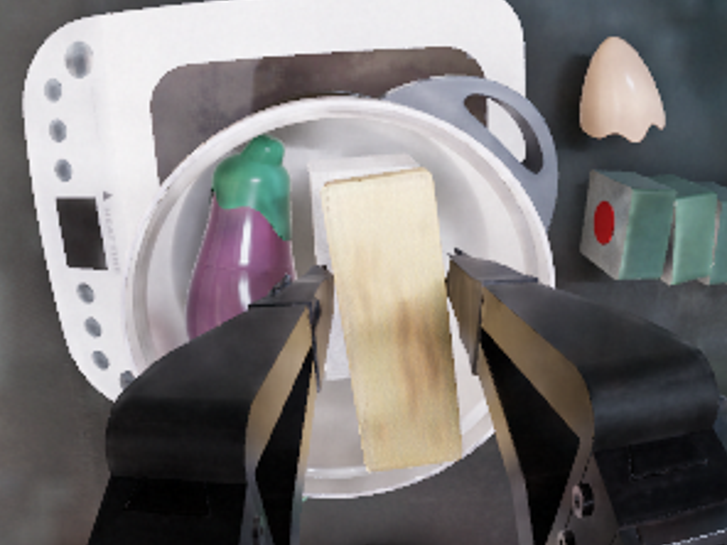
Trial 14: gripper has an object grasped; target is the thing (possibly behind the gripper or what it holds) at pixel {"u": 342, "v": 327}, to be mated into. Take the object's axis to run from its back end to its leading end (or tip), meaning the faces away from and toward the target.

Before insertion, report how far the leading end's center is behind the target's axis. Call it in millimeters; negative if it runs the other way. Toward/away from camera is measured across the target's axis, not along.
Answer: -0.5
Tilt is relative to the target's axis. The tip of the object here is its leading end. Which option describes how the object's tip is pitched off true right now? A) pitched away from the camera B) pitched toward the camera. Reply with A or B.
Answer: A
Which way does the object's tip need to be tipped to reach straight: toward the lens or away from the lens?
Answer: Toward the lens, by 6.5°.
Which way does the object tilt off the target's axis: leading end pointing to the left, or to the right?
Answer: Right
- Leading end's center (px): [395, 322]
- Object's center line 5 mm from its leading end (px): [396, 329]
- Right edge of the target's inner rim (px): [550, 274]
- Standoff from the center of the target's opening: 5.1 mm
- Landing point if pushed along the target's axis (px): [392, 313]
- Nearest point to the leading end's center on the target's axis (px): [343, 336]
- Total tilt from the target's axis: 7.6 degrees
